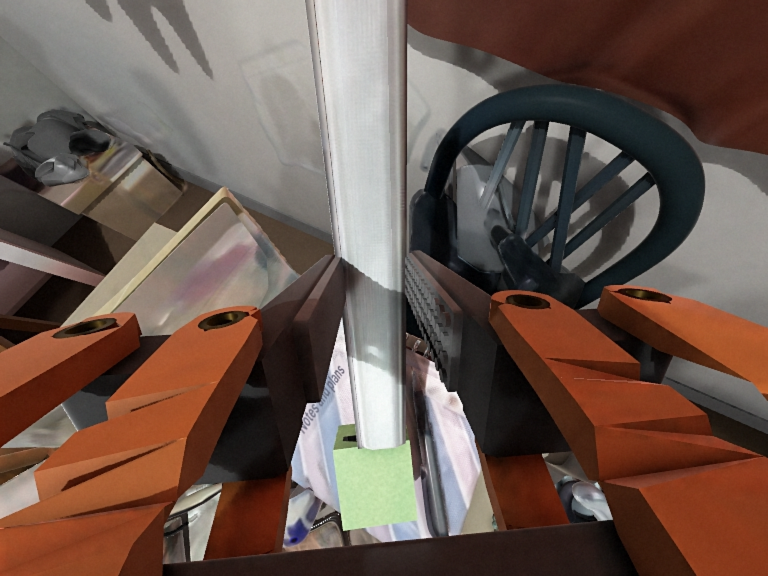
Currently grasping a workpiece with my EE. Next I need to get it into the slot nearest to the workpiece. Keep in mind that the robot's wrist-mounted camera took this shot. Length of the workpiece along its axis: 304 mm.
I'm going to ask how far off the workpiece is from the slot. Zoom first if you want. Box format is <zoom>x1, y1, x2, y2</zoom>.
<zoom>260, 250, 500, 490</zoom>
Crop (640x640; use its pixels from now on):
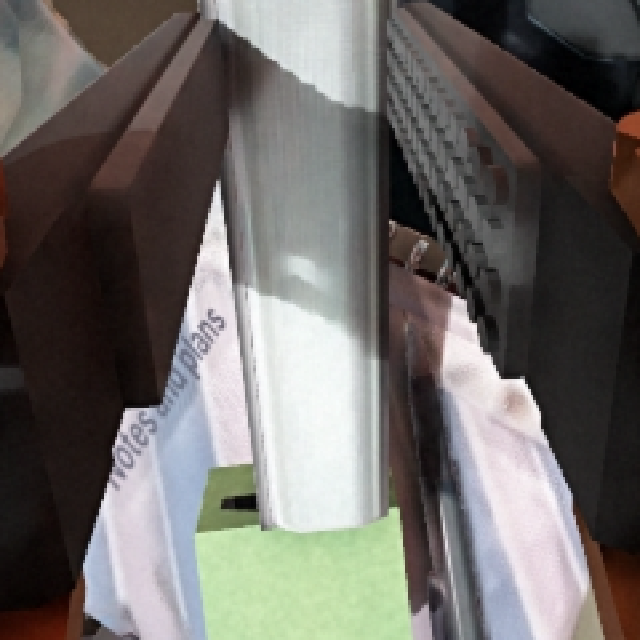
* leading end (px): (325, 524)
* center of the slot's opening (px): (296, 497)
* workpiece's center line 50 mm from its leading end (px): (316, 368)
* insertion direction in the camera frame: [0.10, 0.99, 0.09]
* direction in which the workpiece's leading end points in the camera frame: [0.03, 0.92, 0.40]
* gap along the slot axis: 3 mm
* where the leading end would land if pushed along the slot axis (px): (326, 535)
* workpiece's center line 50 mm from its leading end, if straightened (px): (303, 324)
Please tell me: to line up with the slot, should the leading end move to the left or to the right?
left
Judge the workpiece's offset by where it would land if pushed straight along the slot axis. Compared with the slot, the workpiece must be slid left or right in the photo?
Left
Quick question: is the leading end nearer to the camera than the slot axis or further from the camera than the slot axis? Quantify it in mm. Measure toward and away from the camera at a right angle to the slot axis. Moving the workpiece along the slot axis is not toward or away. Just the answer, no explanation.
nearer, 15 mm
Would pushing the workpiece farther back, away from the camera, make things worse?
No
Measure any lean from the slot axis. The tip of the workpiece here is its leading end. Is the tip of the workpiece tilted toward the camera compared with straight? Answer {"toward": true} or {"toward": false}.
{"toward": false}
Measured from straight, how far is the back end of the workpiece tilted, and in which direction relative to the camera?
19°, toward the camera
